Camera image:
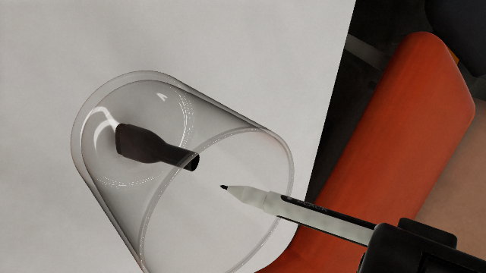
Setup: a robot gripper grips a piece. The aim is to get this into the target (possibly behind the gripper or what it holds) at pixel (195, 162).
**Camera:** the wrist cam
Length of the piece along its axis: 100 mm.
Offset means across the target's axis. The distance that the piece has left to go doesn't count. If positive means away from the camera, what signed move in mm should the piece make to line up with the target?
+2.7 mm
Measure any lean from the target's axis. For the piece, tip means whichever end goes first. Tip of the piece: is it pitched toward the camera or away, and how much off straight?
Away, 4°
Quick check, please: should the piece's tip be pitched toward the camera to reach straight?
Yes
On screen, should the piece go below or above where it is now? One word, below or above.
above
